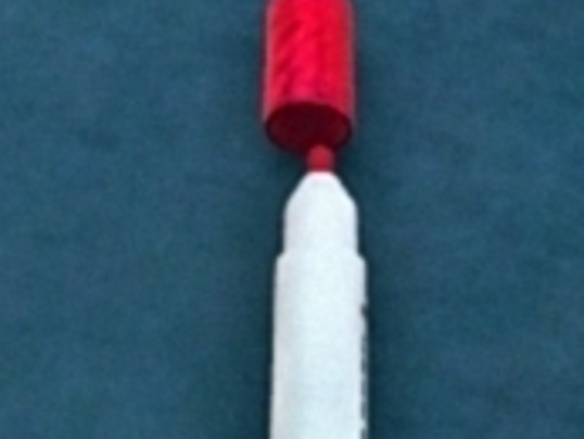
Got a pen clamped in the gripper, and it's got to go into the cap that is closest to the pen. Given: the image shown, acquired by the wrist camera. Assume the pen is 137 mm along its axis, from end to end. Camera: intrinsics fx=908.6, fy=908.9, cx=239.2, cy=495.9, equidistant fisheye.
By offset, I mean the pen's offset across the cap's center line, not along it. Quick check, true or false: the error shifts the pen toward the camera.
False
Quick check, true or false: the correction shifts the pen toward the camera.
True
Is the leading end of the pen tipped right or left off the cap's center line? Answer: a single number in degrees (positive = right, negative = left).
0
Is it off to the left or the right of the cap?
right
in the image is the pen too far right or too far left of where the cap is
too far right
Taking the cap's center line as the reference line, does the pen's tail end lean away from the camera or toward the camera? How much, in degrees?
1° toward
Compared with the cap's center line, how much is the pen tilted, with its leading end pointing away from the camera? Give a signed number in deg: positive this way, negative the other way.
1
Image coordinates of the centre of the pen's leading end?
[320, 149]
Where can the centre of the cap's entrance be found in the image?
[308, 130]
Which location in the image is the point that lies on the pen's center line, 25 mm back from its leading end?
[320, 271]
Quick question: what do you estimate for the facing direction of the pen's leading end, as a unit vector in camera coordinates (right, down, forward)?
[0.04, -0.96, 0.27]
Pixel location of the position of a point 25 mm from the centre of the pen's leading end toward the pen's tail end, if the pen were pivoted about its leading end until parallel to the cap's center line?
[319, 272]
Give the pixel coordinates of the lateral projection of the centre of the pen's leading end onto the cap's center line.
[308, 144]
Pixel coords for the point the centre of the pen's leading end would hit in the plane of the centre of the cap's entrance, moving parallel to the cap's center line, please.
[320, 135]
